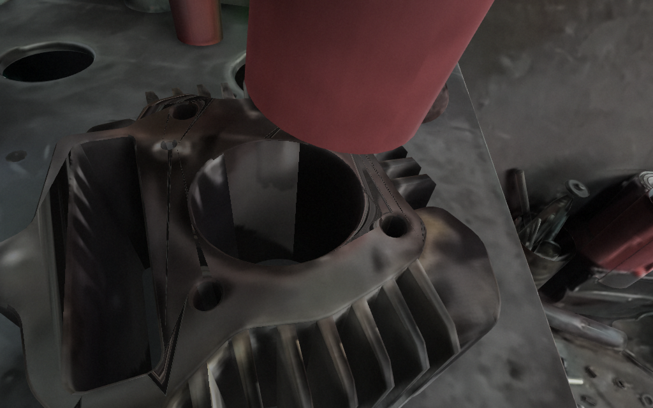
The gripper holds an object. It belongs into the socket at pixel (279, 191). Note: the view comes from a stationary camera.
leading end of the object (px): (336,89)
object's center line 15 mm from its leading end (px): (354,32)
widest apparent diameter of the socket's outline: 172 px
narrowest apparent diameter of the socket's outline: 125 px
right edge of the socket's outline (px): (363,198)
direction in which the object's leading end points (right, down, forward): [-0.24, 0.60, 0.77]
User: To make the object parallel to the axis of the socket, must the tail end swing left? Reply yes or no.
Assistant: yes
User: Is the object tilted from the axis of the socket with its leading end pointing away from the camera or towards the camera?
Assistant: away
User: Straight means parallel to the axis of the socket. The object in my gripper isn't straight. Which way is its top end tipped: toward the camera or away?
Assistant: Toward the camera.
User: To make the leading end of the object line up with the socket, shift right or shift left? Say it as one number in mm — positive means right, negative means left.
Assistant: -13
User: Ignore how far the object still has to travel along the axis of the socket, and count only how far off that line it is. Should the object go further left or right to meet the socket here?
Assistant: left
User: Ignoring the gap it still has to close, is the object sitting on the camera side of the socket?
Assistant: No
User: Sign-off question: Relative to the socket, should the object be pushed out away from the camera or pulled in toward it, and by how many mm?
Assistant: In toward the camera, 13 mm
